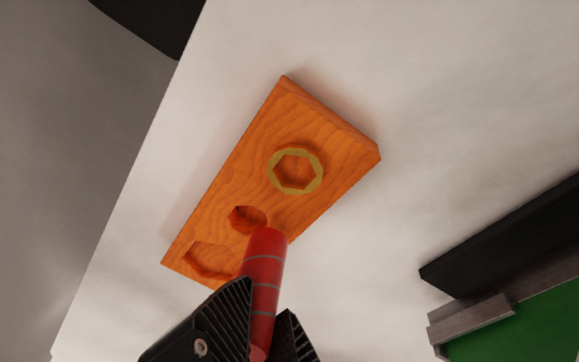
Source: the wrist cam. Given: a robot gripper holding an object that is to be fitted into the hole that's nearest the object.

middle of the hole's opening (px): [248, 221]
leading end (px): [269, 240]
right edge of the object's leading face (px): [288, 246]
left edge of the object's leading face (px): [250, 234]
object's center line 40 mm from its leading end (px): [253, 300]
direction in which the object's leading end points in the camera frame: [0.13, -0.58, 0.81]
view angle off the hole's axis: 46°
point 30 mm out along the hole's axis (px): [235, 257]
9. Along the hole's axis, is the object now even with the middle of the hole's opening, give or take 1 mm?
no
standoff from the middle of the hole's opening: 14.1 mm
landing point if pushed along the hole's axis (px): [273, 224]
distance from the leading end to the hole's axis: 16.6 mm
